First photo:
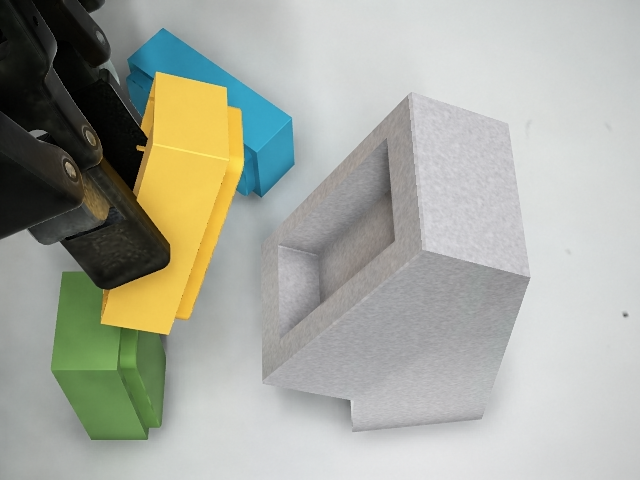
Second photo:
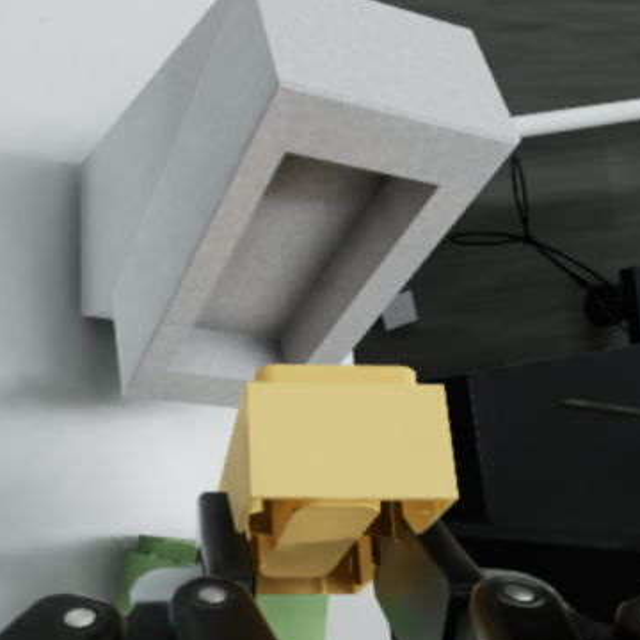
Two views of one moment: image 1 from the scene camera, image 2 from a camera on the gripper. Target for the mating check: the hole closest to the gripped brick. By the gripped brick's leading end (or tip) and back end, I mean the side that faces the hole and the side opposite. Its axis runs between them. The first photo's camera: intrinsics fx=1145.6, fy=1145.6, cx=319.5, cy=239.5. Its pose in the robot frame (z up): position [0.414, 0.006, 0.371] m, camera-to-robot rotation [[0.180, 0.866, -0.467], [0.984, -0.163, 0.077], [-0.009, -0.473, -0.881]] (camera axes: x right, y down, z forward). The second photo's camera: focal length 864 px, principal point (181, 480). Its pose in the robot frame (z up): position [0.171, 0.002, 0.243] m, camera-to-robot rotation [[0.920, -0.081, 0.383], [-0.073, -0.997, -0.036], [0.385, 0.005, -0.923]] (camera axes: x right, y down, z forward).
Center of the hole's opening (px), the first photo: (330, 243)
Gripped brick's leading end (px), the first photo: (213, 217)
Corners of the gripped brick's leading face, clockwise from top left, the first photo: (241, 103), (245, 165), (187, 325), (187, 261)
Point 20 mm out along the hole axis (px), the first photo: (267, 227)
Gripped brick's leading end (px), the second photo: (306, 436)
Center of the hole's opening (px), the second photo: (288, 288)
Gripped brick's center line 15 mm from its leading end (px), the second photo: (310, 509)
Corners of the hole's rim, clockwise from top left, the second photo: (285, 151), (440, 185), (289, 385), (166, 370)
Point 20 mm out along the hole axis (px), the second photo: (305, 365)
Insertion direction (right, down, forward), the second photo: [-0.12, -0.87, 0.48]
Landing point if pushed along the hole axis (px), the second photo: (275, 298)
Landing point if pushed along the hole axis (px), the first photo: (324, 245)
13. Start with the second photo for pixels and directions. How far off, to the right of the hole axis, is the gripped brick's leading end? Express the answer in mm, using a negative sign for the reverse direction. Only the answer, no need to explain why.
-3.0
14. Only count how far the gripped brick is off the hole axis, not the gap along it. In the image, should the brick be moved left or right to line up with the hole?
Right
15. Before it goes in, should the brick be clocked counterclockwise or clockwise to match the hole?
clockwise
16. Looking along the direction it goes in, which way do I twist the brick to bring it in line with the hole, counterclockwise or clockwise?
Twist it 17° clockwise.
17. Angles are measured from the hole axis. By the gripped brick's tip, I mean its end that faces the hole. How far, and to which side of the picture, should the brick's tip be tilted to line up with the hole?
8° to the left
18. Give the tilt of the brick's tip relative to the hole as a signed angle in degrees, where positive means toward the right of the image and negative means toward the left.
+8°
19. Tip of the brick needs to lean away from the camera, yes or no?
Yes
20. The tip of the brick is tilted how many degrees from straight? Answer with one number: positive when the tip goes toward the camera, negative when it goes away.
+7°
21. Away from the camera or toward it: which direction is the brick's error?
Away from the camera.
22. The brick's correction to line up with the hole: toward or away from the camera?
Toward
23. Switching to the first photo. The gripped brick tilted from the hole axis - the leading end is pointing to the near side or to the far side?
Near side
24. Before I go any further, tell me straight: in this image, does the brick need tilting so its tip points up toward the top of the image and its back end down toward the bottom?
No
